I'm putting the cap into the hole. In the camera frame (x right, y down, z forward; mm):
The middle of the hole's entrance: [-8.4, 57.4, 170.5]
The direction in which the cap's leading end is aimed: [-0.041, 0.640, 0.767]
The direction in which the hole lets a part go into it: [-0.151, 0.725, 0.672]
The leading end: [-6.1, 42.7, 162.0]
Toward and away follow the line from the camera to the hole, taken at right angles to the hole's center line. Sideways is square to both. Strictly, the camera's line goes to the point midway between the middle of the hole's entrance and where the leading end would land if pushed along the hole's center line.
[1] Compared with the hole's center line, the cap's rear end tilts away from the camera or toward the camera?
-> toward
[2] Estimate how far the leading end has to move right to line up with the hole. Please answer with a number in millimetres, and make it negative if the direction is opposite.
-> 1
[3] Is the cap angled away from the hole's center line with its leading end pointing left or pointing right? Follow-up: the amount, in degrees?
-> right, 5 degrees
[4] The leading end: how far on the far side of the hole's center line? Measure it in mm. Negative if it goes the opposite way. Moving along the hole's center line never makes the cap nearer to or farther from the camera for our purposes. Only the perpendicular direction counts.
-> 4
